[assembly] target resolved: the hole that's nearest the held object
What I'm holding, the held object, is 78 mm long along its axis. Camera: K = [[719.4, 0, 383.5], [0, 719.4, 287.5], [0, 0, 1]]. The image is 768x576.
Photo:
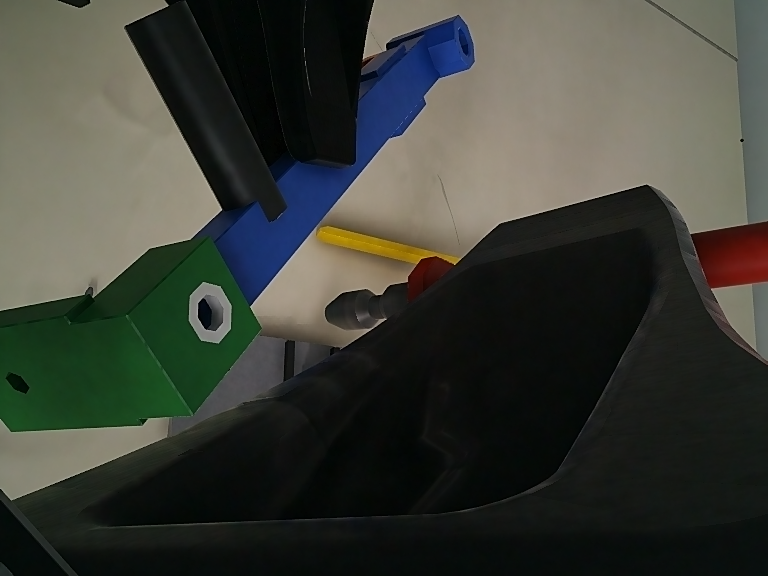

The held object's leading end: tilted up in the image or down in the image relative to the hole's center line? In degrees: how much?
1° down
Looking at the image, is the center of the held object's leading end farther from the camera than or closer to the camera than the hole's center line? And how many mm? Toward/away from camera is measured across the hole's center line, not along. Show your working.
Leading end at (330, 314), hole at (210, 312)
Gap along the axis ≈ 31.5 mm
Pushed straight in, it lands at (185, 332)
Its miss has a component of 27.9 px closer to the camera
Scale that way ≈ 3.96 px/mm
Offset = 27.9 / 3.96 = 7.0 mm
So: 7.0 mm closer
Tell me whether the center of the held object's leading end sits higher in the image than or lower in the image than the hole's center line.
Lower
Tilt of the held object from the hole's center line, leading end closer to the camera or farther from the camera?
Farther
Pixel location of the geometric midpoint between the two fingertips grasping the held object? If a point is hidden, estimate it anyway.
(586, 266)
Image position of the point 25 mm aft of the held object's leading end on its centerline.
(468, 294)
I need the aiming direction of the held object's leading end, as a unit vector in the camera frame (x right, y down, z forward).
[-0.80, 0.13, 0.59]
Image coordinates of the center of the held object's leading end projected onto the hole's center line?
(351, 292)
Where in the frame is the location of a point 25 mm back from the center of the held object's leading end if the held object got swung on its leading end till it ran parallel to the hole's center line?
(477, 295)
